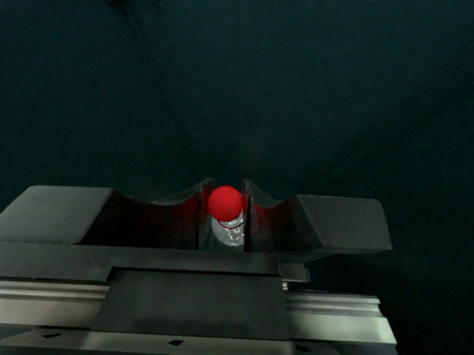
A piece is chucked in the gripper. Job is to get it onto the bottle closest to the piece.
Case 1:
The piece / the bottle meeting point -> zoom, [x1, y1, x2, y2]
[180, 140, 280, 240]
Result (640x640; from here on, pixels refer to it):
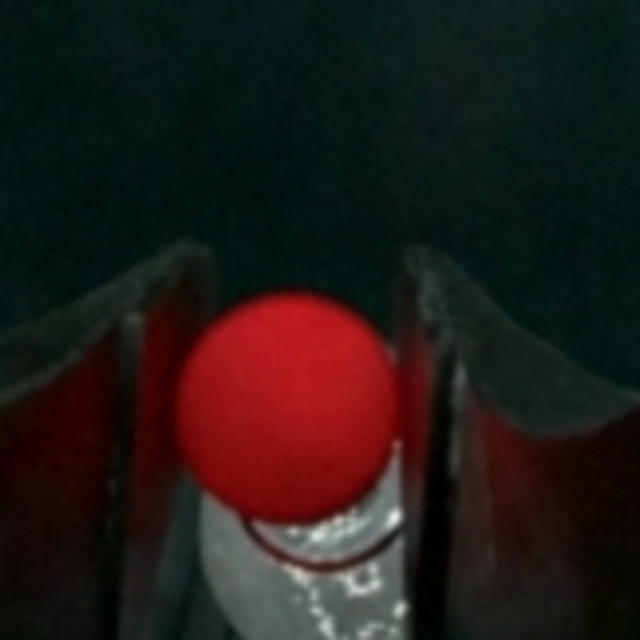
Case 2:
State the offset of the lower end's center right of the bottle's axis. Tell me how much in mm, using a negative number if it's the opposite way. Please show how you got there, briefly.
Lower end at (295, 416), bottle at (319, 454)
Gap along the axis ≈ 3.2 mm
Pushed straight on, it lands at (297, 422)
Its miss has a component of 23.2 px left
Scale that way ≈ 6.6 px/mm
Offset = 23.2 / 6.6 = 3.5 mm
Final answer: -3.5
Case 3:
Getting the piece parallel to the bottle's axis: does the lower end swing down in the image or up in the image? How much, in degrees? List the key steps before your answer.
Lower end at (295, 416)
10 mm back along its center line: (289, 408)
If it were straight, that would be at (289, 399)
The difference has a component of 8.6 px down in the image
At about 7.08 px/mm, that's 8.6 / 7.08 = 1.2 mm
Its tail end leans asin(1.2 / 10) = 7° that way, so its lower end points up in the image
Final answer: Down, 7°
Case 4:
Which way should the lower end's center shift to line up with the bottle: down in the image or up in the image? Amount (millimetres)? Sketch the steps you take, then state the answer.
Lower end at (295, 416), bottle at (319, 454)
Gap along the axis ≈ 3.2 mm
Pushed straight on, it lands at (297, 422)
Its miss has a component of 32.4 px up in the image
Scale that way ≈ 6.6 px/mm
Offset = 32.4 / 6.6 = 4.9 mm
Final answer: Down, 4.9 mm
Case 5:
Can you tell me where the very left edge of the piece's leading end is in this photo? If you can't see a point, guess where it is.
(189, 417)
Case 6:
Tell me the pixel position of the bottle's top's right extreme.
(402, 454)
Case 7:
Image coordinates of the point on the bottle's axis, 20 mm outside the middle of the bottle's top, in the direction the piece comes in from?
(309, 422)
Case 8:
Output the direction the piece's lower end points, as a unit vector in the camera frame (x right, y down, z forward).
[0.01, 0.31, 0.95]
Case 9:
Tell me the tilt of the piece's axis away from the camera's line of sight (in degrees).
8°
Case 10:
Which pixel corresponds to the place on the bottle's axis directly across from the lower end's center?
(318, 449)
